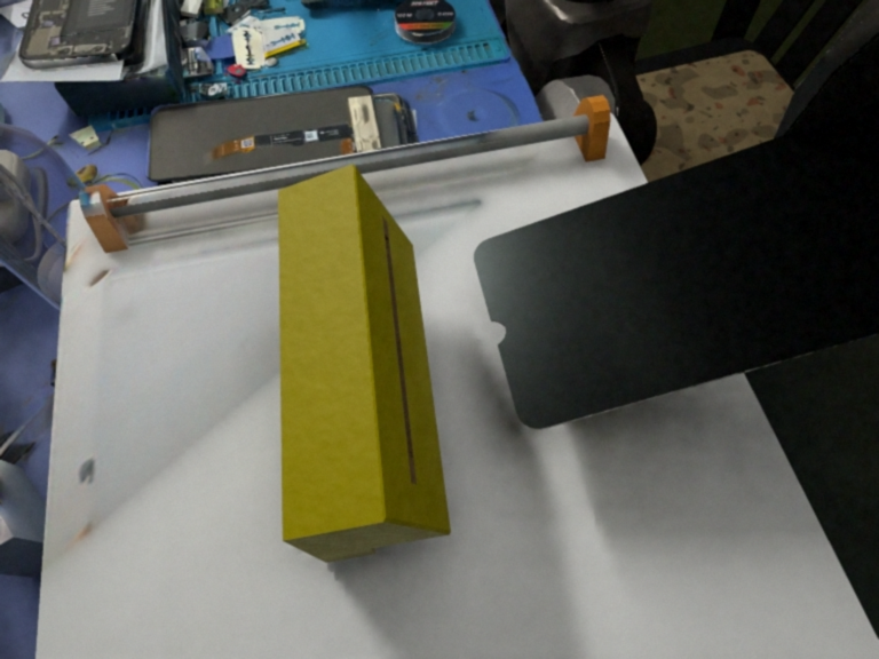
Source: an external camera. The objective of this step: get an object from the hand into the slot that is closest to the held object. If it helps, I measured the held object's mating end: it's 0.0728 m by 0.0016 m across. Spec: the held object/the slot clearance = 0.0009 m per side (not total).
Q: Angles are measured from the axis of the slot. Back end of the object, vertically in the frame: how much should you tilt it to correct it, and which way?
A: 3.1°, down

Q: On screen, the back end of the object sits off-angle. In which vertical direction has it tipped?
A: Up

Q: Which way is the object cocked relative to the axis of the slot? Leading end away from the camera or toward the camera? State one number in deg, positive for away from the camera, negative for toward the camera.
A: -3.9

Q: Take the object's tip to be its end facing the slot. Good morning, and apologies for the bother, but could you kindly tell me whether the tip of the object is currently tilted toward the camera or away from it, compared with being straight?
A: Toward

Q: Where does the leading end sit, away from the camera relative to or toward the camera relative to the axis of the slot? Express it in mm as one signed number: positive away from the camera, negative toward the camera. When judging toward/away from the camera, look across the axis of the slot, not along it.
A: 27.5

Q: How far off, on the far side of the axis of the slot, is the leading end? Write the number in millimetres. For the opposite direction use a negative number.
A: 27.5

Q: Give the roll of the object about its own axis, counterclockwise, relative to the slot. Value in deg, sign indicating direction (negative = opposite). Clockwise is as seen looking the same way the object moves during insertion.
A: 1.1

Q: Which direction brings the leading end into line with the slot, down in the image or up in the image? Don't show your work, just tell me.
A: Up

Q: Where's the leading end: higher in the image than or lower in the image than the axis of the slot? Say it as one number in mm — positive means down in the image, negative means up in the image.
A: 6.8

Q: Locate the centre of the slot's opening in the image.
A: (397, 337)

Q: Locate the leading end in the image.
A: (494, 333)

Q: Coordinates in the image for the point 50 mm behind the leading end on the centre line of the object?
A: (639, 286)

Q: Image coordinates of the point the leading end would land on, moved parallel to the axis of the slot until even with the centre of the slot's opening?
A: (426, 350)
